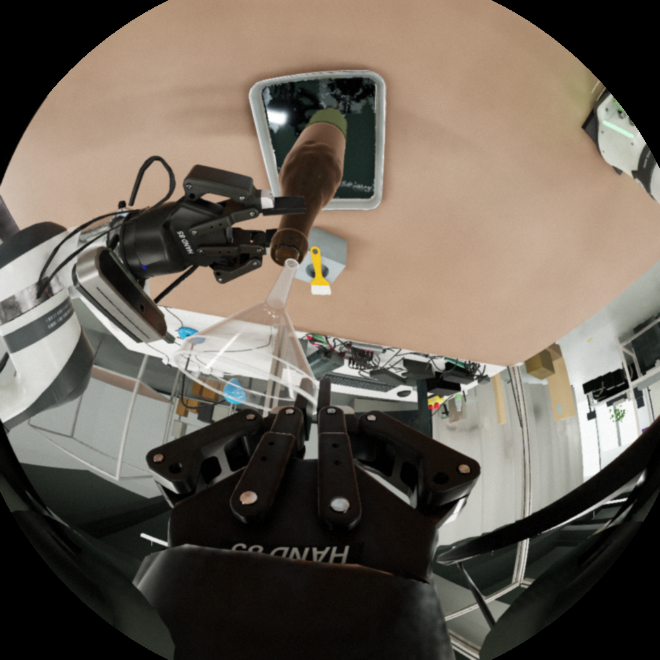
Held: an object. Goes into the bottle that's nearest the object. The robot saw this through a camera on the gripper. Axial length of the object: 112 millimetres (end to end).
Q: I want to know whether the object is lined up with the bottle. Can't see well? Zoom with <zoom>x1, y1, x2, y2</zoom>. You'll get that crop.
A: <zoom>240, 240, 340, 340</zoom>
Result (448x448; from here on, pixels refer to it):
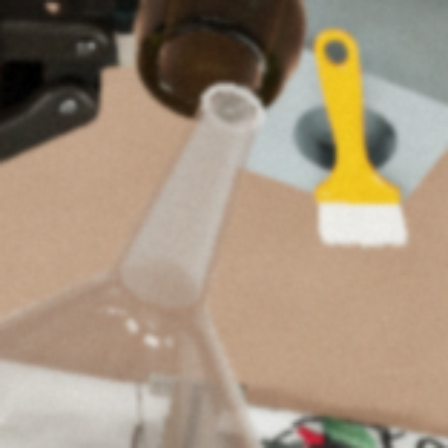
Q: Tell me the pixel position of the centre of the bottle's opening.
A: (208, 73)
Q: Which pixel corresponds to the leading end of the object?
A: (233, 105)
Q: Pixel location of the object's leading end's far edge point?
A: (228, 126)
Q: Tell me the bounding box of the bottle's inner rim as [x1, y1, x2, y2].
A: [156, 33, 261, 110]
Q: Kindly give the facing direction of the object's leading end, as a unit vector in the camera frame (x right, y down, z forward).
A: [0.21, -0.84, 0.51]
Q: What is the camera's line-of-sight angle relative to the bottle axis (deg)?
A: 45.4°
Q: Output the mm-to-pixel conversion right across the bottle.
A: 5.3
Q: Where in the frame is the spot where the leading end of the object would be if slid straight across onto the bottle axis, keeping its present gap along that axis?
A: (204, 87)
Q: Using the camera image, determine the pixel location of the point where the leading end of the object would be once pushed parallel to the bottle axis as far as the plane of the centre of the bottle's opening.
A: (237, 90)
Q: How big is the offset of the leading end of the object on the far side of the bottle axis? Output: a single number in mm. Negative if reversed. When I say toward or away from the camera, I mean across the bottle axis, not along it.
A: +3
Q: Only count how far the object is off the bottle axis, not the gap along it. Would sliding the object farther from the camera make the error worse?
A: Yes
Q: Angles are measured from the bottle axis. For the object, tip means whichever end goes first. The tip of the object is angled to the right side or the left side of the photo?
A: It is angled to the right side.
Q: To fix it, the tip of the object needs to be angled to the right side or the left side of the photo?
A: It needs to be angled to the left side.
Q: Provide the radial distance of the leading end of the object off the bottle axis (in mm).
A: 7 mm
